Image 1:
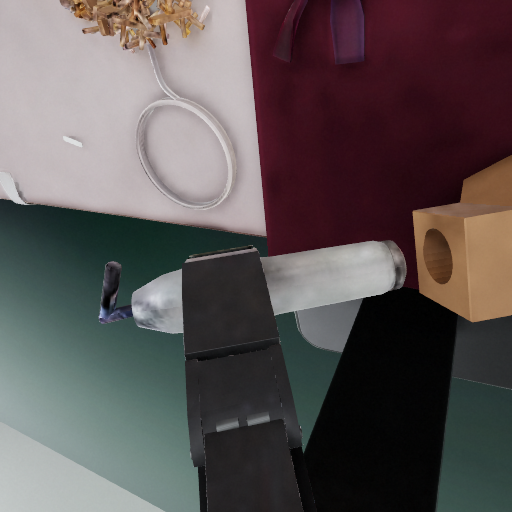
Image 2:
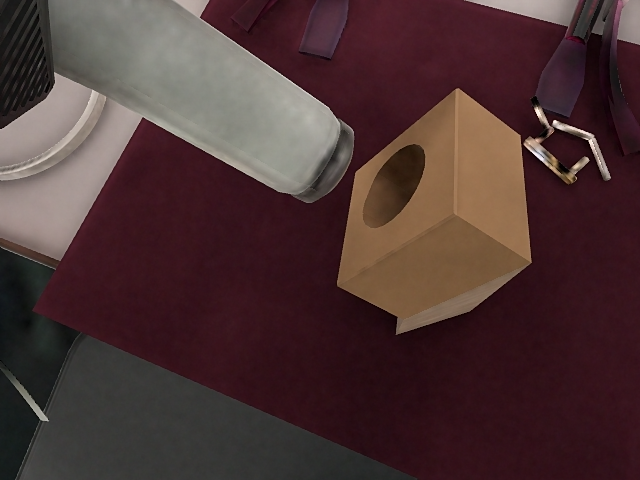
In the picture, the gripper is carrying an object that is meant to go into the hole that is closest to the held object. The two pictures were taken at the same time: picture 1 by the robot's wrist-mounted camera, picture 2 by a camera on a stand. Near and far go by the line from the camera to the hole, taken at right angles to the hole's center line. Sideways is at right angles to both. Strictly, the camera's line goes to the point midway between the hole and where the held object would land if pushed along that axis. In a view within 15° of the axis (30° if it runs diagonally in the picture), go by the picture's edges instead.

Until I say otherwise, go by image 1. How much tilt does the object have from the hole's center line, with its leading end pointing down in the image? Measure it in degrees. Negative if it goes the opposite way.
0
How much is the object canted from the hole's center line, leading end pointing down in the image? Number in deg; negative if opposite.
0
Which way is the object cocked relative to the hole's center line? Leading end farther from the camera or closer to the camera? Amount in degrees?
1° farther
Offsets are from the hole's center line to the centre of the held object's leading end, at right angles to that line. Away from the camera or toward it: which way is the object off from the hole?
away
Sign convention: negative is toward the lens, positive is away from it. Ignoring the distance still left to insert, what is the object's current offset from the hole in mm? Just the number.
4.8
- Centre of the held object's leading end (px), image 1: (398, 263)
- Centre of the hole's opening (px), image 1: (436, 256)
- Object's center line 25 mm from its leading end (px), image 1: (346, 272)
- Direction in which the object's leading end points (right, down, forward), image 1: [0.98, -0.17, 0.05]
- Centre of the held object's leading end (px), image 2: (334, 169)
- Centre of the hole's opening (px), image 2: (392, 185)
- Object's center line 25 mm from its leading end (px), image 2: (254, 120)
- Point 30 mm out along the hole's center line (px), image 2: (301, 129)
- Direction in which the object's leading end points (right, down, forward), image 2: [0.81, 0.44, 0.38]
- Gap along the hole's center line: 16.1 mm
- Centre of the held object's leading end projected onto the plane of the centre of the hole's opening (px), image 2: (380, 197)
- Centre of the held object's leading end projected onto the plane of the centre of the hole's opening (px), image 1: (431, 257)
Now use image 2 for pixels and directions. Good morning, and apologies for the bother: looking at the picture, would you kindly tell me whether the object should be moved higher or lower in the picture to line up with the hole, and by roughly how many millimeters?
Higher, by 4.4 mm
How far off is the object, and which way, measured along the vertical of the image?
4.4 mm toward the bottom
